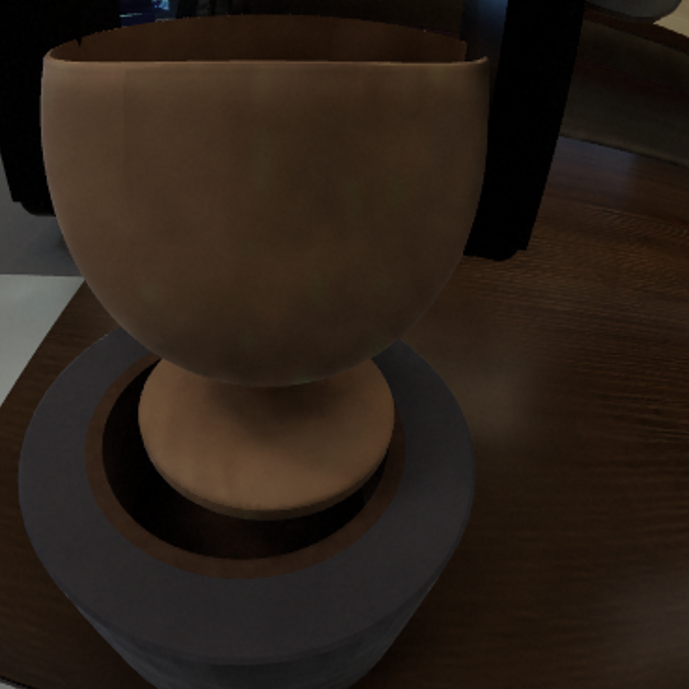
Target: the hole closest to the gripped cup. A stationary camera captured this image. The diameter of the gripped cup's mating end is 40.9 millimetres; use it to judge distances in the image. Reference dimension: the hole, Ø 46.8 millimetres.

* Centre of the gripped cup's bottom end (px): [266, 413]
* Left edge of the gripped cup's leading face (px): [143, 415]
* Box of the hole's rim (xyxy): [101, 335, 387, 559]
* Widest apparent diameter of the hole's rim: 286 px
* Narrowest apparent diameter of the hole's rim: 222 px
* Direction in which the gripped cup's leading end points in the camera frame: [0.00, 0.75, 0.66]
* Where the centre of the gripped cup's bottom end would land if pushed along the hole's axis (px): [266, 417]
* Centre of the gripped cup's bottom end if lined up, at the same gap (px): [243, 424]
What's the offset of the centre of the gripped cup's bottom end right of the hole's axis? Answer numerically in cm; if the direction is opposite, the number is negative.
0.37
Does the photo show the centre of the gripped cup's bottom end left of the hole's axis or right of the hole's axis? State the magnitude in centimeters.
Right, 0.37 cm
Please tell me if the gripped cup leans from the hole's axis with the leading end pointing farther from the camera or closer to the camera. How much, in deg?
Farther, 0.2°
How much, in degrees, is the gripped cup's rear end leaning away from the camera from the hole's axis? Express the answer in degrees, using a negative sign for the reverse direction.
-0.2
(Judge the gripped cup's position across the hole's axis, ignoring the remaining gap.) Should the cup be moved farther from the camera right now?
No
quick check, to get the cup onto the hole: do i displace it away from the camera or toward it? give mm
toward the camera, 2.2 mm
